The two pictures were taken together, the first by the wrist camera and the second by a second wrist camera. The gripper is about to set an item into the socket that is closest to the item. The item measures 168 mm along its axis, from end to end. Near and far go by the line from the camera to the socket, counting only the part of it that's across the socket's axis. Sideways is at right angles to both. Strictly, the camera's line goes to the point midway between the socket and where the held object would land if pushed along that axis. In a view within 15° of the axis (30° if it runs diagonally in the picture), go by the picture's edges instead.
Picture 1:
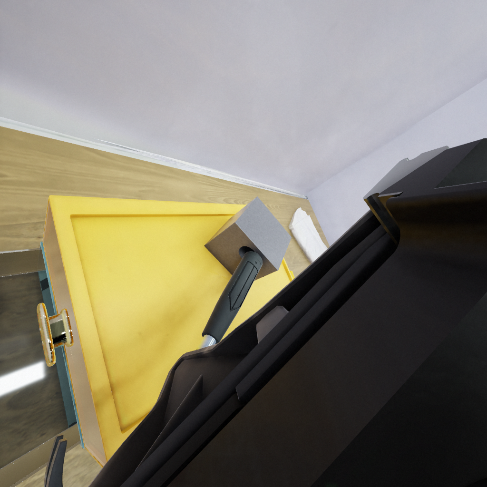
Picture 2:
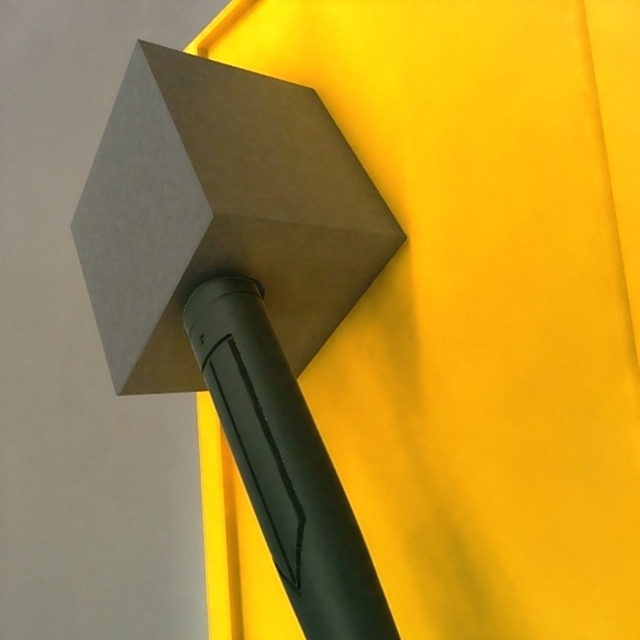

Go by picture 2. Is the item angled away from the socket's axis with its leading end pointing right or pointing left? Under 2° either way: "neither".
neither
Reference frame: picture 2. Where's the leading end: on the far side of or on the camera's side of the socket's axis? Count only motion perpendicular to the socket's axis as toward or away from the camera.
Camera's side
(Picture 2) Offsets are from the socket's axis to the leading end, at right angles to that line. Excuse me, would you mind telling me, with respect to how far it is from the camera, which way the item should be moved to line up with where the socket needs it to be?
Farther from the camera
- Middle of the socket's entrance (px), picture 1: (248,255)
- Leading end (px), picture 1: (254,258)
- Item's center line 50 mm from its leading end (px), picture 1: (231,299)
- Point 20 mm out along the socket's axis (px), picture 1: (240,269)
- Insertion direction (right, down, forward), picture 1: [0.38, -0.55, 0.74]
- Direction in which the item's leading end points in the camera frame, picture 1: [0.37, -0.55, 0.75]
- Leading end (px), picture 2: (217,299)
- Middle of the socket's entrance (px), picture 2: (224,310)
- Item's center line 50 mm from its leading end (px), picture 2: (304,517)
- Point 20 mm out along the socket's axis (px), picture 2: (254,385)
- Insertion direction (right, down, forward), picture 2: [-0.38, -0.77, 0.51]
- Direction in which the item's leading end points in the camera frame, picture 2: [-0.38, -0.77, 0.52]
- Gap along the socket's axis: 0.8 mm
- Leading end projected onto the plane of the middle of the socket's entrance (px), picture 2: (216,296)
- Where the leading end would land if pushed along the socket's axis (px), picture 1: (254,257)
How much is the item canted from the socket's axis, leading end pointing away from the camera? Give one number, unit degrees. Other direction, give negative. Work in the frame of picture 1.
0
